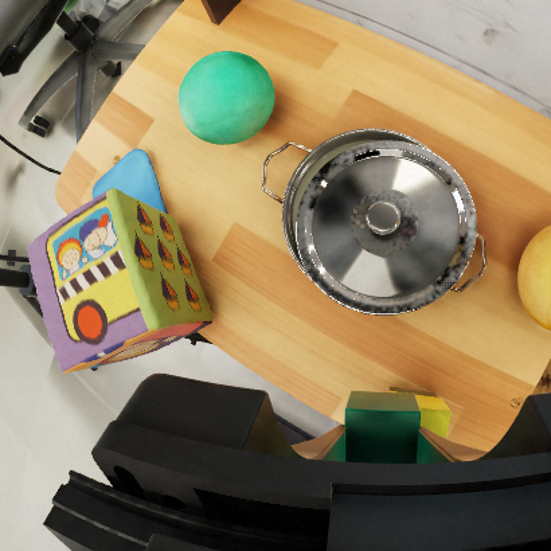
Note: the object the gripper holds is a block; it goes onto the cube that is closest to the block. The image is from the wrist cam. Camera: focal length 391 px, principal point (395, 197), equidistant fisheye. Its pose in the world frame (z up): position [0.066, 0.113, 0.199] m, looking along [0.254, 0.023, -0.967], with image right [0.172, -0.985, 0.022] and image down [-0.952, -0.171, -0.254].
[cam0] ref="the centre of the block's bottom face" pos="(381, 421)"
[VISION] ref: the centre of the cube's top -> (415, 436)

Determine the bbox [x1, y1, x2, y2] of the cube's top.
[378, 403, 451, 466]
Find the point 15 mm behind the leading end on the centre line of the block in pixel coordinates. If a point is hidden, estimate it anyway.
(381, 432)
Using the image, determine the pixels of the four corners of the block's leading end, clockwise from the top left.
(350, 390), (415, 392), (411, 449), (348, 447)
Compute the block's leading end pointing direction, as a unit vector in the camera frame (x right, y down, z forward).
[-0.03, 0.23, 0.97]
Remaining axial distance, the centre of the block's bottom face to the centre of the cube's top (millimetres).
4.0 mm
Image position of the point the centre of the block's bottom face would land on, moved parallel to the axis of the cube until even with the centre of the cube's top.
(381, 418)
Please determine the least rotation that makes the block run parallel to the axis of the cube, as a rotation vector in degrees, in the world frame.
[-1, 1, 0]
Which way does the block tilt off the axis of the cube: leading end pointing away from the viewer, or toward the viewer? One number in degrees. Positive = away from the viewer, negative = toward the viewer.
-1
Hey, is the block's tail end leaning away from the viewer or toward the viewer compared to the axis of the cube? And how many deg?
1 degree away
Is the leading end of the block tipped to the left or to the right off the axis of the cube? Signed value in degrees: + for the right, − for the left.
0
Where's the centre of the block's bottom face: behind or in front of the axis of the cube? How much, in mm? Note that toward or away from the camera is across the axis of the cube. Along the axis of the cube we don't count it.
10.9 mm in front
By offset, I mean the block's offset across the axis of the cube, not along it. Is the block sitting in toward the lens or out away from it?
in
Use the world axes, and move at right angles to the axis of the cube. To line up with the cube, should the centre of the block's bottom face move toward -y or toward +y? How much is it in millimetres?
16.9 mm -y
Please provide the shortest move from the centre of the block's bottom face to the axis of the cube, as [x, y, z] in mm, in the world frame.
[-6.7, -16.9, 0.0]
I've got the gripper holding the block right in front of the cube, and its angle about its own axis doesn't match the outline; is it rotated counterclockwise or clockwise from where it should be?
It's rotated 7° counterclockwise from where it should be.
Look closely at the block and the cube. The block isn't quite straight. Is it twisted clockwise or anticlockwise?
anticlockwise
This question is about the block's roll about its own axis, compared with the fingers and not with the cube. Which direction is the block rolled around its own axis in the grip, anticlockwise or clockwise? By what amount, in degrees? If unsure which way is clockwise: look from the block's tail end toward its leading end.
1 degree clockwise
